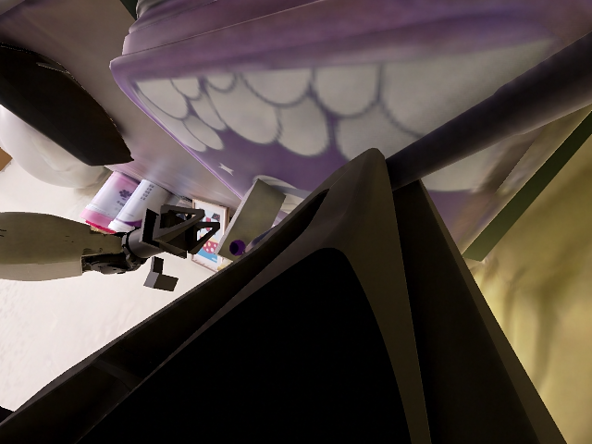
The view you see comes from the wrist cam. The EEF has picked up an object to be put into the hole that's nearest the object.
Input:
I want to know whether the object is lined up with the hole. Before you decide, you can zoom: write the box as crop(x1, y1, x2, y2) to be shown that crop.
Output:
crop(190, 200, 290, 300)
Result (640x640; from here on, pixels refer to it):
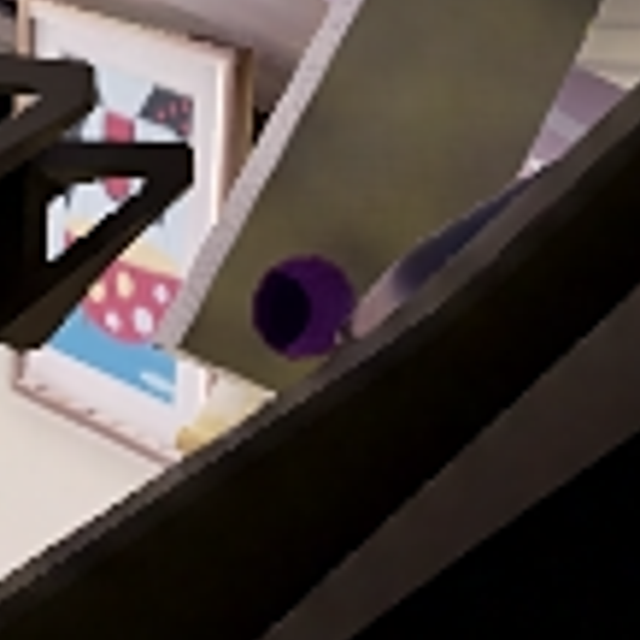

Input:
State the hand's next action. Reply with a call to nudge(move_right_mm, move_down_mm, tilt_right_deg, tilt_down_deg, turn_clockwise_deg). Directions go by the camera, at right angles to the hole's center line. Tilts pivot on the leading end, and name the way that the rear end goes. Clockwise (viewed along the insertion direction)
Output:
nudge(-2.8, -2.7, -10, 11, 0)
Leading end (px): [339, 337]
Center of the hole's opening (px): [304, 307]
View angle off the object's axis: 22 degrees
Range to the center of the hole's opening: 13.1 cm

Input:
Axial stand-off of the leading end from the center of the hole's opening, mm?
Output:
Hard to tell when looking along the axis: roughly 0 to 4 mm. A look from the side would settle it.
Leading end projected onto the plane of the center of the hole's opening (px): [335, 337]
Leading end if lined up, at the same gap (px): [308, 307]
